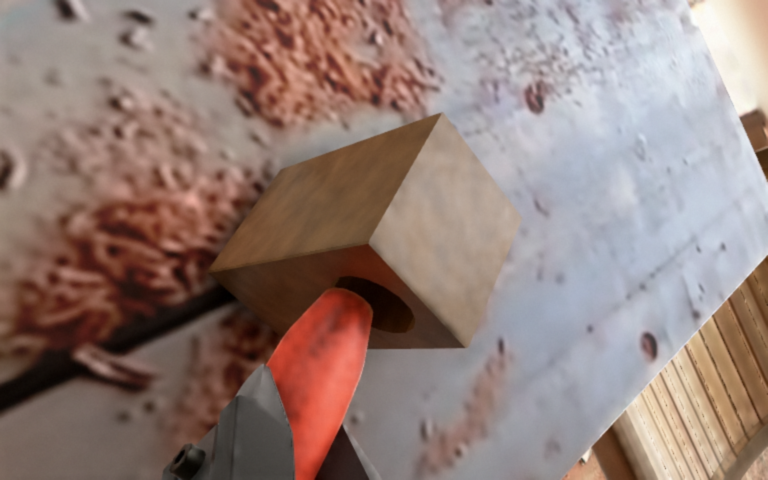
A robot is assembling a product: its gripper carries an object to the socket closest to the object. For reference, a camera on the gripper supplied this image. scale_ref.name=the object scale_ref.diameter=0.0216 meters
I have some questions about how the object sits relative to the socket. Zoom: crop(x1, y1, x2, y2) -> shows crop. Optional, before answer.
crop(260, 260, 480, 480)
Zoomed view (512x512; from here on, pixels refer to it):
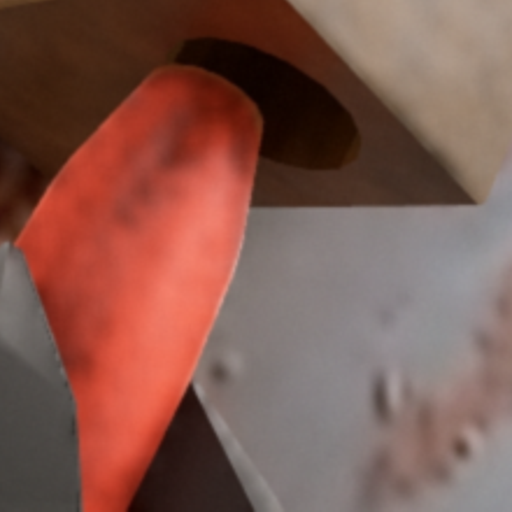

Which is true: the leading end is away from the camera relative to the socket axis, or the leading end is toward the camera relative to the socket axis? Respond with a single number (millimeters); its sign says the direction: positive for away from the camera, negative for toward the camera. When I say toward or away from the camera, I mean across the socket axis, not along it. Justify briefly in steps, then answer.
Leading end at [204, 104], socket at [261, 106]
Gap along the axis ≈ 4.1 mm
Pushed straight in, it lands at [221, 75]
Its miss has a component of 7.3 px toward the camera
Scale that way ≈ 3.99 px/mm
Offset = 7.3 / 3.99 = 1.8 mm
Final answer: -1.8

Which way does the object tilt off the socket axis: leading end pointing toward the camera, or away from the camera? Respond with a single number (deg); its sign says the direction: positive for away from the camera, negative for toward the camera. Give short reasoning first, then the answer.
If it were straight, the object would be seen about 65° from end-on
It's seen about 60° from end-on
Its tail end leans 65 - 60 = 5° toward the camera, so its leading end points away from the camera
Final answer: 5

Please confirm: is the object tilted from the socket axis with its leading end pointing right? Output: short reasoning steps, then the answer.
Leading end at [204, 104]
20 mm back along its center line: [127, 257]
If it were straight, that would be at [119, 259]
The difference has a component of 7.2 px right
At about 9.74 px/mm, that's 7.2 / 9.74 = 0.7 mm
Its tail end leans asin(0.7 / 20) = 2° that way, so its leading end points left
Final answer: No
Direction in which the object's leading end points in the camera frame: [0.36, -0.72, 0.59]
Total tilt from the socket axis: 5 degrees
